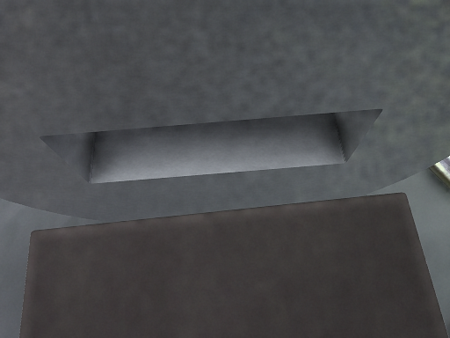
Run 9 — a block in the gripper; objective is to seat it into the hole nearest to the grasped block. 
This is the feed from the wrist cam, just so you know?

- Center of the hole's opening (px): (214, 151)
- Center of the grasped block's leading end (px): (221, 223)
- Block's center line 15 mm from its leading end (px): (227, 297)
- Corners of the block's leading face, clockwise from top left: (29, 229), (407, 190), (360, 219), (87, 247)
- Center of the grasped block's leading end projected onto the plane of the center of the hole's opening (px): (216, 153)

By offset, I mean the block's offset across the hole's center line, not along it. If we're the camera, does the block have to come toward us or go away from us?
toward us

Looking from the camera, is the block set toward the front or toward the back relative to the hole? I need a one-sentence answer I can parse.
It is set toward the back.

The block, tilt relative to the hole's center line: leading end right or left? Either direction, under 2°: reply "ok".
ok

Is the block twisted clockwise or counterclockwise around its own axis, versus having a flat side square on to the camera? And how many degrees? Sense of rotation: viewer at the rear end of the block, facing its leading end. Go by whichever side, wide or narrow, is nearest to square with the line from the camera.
Counterclockwise, 2°

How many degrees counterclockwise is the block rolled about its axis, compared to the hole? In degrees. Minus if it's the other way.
1

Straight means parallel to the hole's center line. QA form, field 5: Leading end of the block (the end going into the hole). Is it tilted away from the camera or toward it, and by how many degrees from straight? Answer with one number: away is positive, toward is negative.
-4°
